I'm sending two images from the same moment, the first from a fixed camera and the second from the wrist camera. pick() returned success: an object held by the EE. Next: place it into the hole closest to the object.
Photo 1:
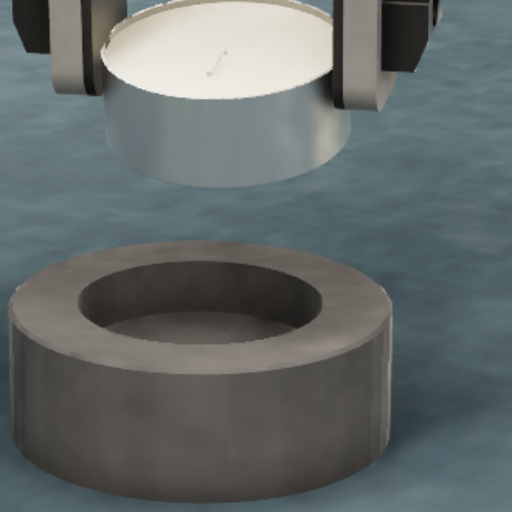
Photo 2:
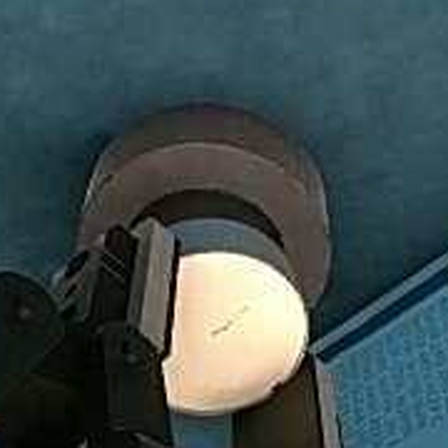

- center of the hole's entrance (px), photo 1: (200, 301)
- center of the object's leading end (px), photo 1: (228, 132)
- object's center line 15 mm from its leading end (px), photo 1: (224, 44)
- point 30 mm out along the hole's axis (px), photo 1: (200, 123)
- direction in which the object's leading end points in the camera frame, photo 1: [0.06, 0.88, 0.46]
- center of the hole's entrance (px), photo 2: (204, 259)
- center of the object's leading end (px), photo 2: (207, 300)
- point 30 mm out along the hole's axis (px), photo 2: (197, 336)
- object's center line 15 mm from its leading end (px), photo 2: (213, 337)
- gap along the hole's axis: 32 mm
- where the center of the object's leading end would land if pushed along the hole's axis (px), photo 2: (213, 220)
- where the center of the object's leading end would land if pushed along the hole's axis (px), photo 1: (227, 324)
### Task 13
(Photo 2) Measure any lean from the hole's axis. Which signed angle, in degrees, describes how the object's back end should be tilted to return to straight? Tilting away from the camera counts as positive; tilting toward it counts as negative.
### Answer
+7.6°
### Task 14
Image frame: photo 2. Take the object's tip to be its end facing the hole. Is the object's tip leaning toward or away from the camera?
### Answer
It's leaning away from the camera.
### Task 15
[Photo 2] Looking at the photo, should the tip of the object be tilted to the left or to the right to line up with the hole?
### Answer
To the right.
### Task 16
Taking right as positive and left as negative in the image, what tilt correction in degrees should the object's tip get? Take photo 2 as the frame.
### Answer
7.0°
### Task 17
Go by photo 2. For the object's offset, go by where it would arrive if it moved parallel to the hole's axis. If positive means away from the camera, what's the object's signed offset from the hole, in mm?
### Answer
-11 mm
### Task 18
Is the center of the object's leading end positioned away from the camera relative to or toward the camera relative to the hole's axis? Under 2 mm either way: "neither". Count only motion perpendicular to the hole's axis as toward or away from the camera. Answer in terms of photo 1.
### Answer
toward
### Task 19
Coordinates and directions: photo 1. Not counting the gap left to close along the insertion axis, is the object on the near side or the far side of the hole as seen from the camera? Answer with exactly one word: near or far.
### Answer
near
